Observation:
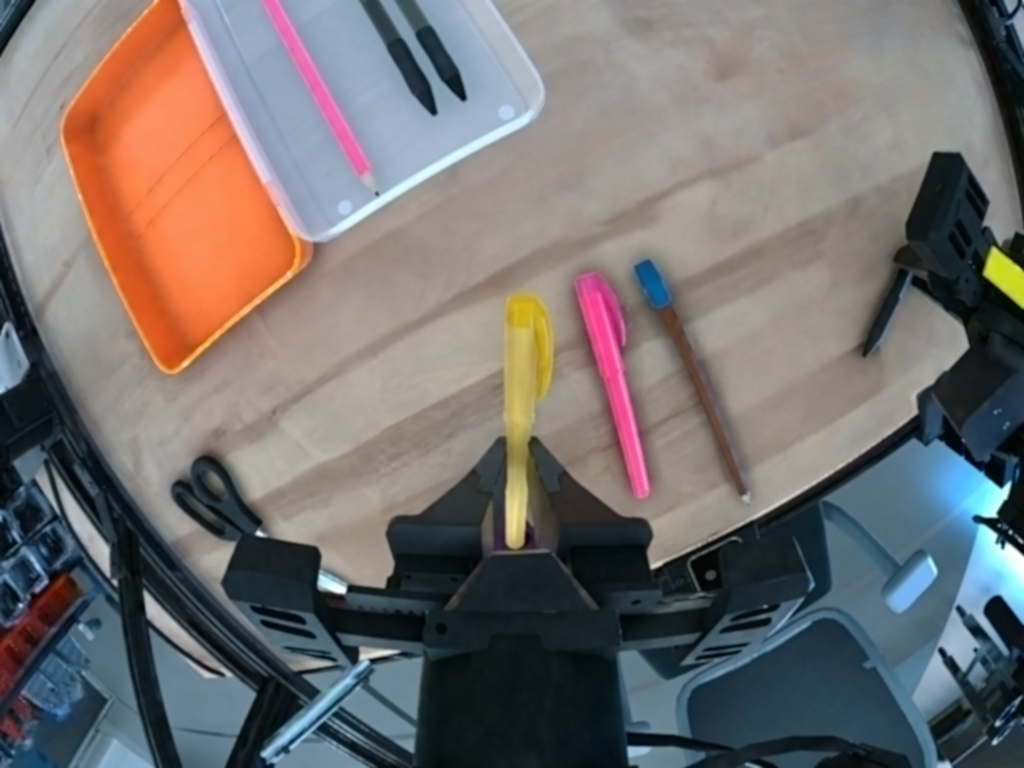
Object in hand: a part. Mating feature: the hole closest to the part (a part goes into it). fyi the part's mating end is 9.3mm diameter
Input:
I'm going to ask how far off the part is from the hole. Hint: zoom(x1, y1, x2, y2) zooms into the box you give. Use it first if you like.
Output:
zoom(470, 490, 570, 590)
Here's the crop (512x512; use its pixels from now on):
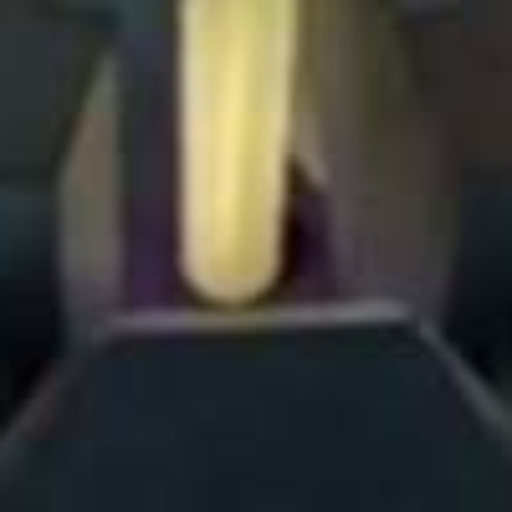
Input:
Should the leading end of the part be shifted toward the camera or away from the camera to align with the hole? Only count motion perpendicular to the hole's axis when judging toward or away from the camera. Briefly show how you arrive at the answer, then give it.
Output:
Leading end at [230, 271], hole at [255, 245]
Gap along the axis ≈ 1.4 mm
Pushed straight in, it lands at [229, 281]
Its miss has a component of 37.2 px toward the camera
Scale that way ≈ 6.1 px/mm
Offset = 37.2 / 6.1 = 6.1 mm
Answer: Away
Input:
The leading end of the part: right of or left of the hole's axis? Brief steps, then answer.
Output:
Leading end at [230, 271], hole at [255, 245]
Gap along the axis ≈ 1.4 mm
Pushed straight in, it lands at [229, 281]
Its miss has a component of 23.1 px left
Scale that way ≈ 9.58 px/mm
Offset = 23.1 / 9.58 = 2.4 mm
Answer: Left
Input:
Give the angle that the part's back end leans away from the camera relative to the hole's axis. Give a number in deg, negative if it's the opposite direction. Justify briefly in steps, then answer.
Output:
Leading end at [230, 271]
30 mm back along its center line: [236, 81]
If it were straight, that would be at [246, 37]
The difference has a component of 38.4 px toward the camera
At about 6.04 px/mm, that's 38.4 / 6.04 = 6.4 mm
Its back end leans asin(6.4 / 30) = 12° that way, so its leading end points away from the camera
Answer: -12
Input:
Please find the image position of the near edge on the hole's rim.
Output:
[252, 287]
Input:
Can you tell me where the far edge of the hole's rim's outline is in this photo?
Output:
[258, 205]
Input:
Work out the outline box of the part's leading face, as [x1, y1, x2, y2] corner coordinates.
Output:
[186, 237, 274, 305]
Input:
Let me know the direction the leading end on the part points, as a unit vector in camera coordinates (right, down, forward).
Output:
[-0.02, 0.84, 0.54]
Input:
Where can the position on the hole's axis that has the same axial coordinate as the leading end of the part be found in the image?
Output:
[256, 235]
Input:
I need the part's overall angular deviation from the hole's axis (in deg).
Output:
12°
